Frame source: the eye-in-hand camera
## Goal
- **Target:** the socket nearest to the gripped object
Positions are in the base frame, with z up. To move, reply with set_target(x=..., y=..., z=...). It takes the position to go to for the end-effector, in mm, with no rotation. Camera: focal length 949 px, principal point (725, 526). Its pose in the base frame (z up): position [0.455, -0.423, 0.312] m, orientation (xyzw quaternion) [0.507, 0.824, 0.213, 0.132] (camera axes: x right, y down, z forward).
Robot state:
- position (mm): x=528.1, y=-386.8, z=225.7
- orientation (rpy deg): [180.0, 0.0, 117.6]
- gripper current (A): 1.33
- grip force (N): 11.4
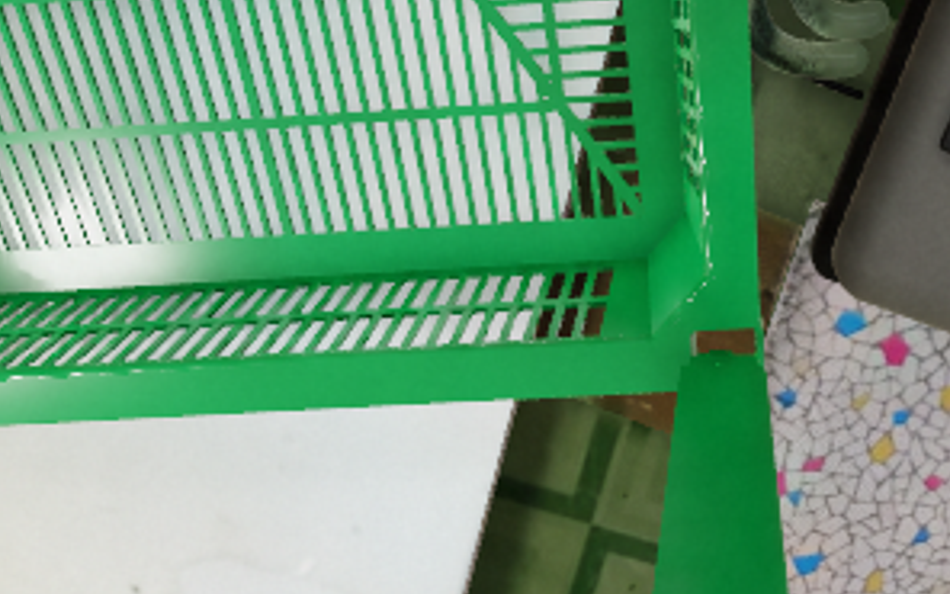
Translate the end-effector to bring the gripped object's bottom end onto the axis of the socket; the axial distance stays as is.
set_target(x=525.7, y=-387.8, z=225.7)
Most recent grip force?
11.4 N
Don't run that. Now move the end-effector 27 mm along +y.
set_target(x=528.1, y=-359.8, z=225.7)
